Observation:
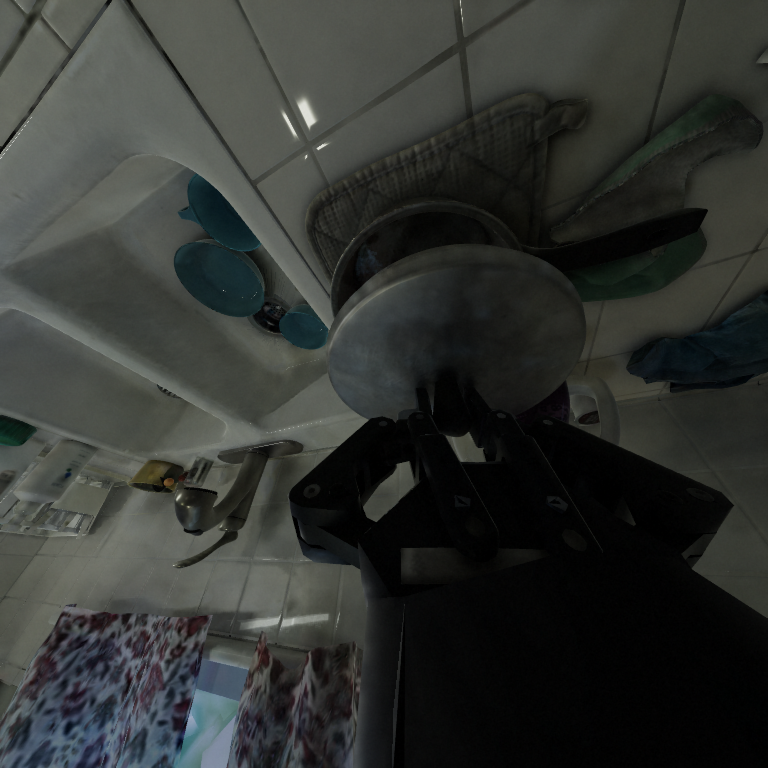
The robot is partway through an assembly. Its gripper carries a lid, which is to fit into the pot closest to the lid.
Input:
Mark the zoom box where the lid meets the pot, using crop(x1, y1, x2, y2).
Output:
crop(230, 120, 700, 590)
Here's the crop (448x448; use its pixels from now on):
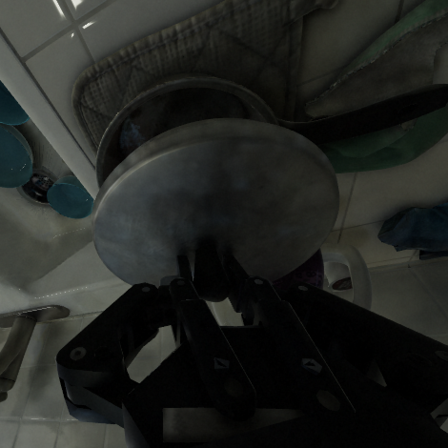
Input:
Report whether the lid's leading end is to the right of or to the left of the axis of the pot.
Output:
Right
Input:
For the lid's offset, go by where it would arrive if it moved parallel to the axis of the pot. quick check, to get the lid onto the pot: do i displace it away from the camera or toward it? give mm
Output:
away from the camera, 6 mm
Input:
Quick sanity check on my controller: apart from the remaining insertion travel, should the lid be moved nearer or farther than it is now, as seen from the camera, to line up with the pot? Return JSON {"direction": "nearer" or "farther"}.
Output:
{"direction": "farther"}
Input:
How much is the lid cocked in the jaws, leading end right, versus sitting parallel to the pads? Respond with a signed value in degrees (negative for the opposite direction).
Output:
0
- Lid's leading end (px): (202, 223)
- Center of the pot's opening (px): (186, 182)
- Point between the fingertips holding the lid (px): (203, 267)
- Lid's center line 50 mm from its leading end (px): (211, 281)
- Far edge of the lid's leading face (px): (206, 275)
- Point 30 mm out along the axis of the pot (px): (189, 204)
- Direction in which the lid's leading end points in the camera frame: [0.02, -0.79, 0.61]
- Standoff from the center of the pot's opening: 60 mm
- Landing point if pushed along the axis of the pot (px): (195, 175)
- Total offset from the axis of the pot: 10 mm
